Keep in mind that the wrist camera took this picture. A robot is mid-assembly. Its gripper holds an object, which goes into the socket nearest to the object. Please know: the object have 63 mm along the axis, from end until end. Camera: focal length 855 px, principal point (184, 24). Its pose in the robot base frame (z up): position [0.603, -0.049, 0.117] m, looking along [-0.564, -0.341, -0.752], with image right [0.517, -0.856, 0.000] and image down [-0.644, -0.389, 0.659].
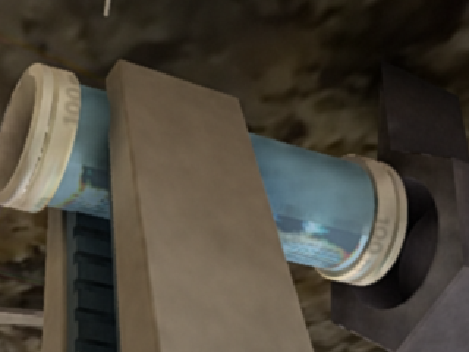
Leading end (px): (368, 223)
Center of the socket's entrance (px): (389, 242)
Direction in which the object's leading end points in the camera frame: [0.89, 0.29, 0.36]
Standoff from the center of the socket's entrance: 2.7 mm
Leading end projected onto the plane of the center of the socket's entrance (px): (381, 228)
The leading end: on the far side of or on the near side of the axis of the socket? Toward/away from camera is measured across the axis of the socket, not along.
Far side
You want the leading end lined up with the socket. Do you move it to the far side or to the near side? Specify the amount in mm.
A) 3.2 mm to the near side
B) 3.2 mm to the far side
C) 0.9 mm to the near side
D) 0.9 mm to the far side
A
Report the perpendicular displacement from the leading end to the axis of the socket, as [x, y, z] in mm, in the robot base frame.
[1.1, 0.0, 3.4]
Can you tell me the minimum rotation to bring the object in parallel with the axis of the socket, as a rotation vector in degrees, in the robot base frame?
[-5, 0, -4]
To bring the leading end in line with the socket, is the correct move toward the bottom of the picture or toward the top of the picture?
Down
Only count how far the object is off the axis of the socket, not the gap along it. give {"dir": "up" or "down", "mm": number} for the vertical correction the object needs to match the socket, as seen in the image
{"dir": "down", "mm": 1.7}
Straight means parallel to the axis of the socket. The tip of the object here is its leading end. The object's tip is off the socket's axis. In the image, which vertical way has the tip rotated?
Up
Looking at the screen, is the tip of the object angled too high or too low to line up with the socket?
Too high
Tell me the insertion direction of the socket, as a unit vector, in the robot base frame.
[0.00, -1.00, 0.00]
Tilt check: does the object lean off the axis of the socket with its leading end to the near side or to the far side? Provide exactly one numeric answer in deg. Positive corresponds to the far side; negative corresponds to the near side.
0.5
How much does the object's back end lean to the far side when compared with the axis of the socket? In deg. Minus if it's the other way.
-0.5
